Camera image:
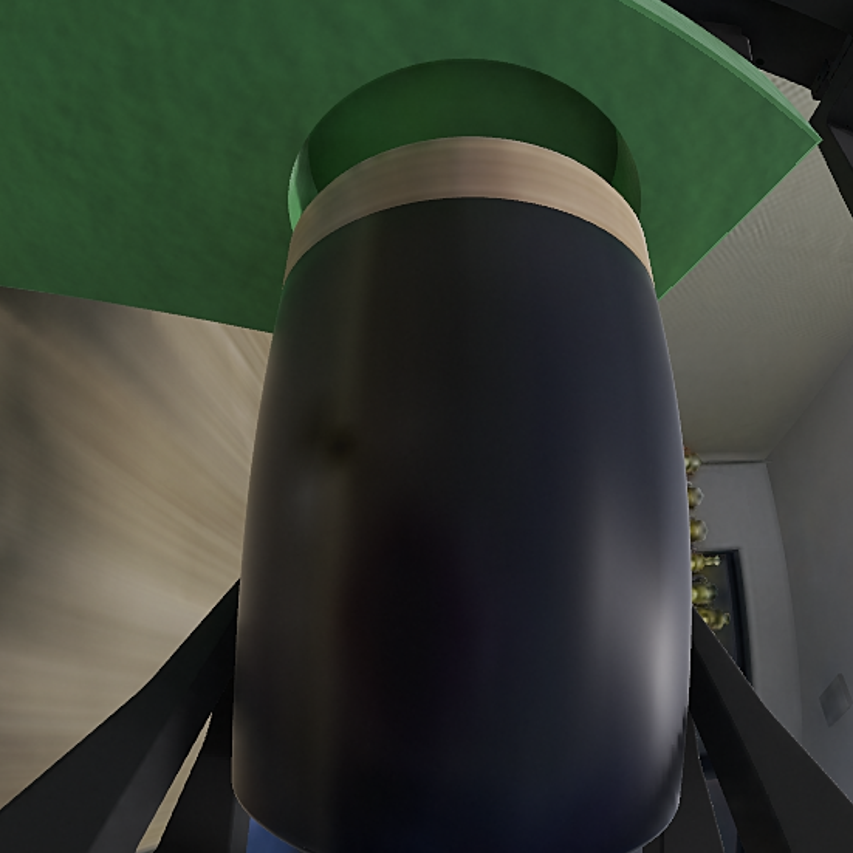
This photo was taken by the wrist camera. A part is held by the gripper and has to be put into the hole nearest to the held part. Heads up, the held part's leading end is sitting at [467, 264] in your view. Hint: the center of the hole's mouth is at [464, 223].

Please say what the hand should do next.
Swing the part's back end 10 degrees nearer to the camera, pivoting on its leading end. Shift the part 4 mm nearer to the camera. Then guide it straight in.

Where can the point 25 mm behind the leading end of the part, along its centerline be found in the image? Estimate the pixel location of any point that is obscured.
[467, 366]

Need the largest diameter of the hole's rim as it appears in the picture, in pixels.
352 px

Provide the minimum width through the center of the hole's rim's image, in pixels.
274 px

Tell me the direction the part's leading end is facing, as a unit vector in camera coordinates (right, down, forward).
[0.05, -0.96, 0.27]

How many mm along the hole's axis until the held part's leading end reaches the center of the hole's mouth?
10 mm

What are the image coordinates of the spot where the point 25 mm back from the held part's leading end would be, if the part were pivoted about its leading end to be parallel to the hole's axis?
[467, 355]

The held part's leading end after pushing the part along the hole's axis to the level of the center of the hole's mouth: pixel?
[466, 235]

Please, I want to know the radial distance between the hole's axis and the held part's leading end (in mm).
4 mm
